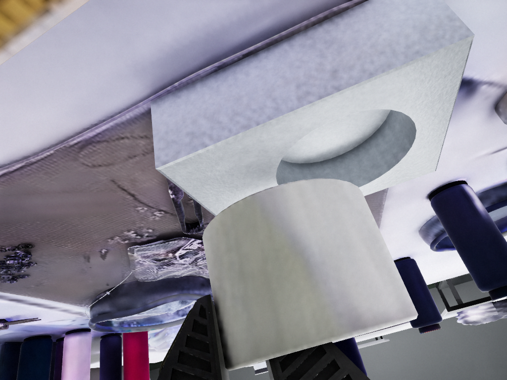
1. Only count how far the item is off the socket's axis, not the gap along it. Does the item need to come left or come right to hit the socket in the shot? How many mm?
Right, 33.8 mm
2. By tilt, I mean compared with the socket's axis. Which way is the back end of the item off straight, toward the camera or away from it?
Away from the camera, by 2.5°.
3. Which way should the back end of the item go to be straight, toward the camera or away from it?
Toward the camera, by 2.5°.
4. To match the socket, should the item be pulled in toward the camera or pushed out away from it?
Pushed out
